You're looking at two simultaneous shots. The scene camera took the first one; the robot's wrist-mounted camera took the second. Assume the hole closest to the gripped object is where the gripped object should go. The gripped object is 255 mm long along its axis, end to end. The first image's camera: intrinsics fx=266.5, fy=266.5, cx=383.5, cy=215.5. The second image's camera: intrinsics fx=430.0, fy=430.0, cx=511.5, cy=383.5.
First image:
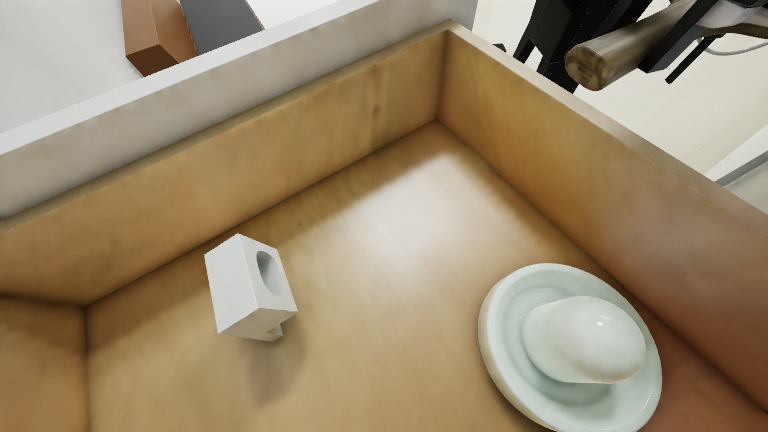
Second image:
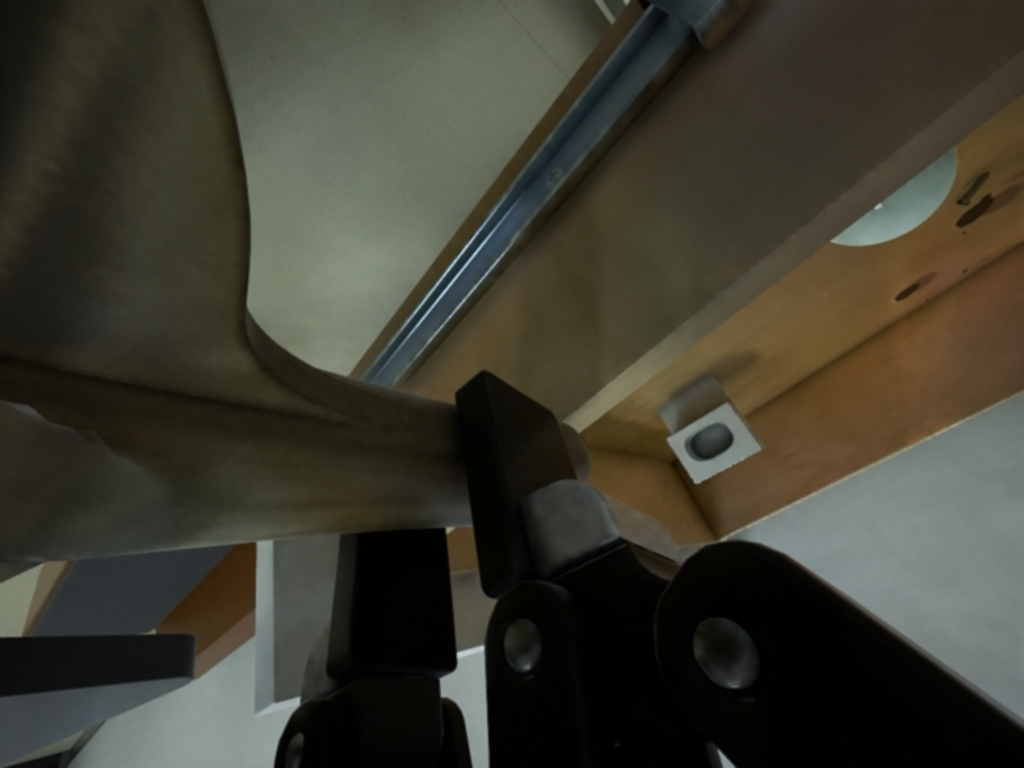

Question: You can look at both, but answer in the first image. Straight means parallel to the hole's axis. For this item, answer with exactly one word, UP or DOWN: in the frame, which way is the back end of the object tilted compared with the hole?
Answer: DOWN
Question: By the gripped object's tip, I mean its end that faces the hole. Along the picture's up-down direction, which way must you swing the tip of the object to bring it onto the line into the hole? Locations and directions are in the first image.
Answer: Downward
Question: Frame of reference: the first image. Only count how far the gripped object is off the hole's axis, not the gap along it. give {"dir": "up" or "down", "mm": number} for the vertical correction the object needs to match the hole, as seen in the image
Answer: {"dir": "down", "mm": 2}
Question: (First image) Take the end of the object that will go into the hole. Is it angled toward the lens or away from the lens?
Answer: Toward the lens
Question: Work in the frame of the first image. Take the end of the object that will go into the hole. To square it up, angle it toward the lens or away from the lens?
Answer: Away from the lens
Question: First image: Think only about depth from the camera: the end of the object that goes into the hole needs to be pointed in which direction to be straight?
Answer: Away from the camera
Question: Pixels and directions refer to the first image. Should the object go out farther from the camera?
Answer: No
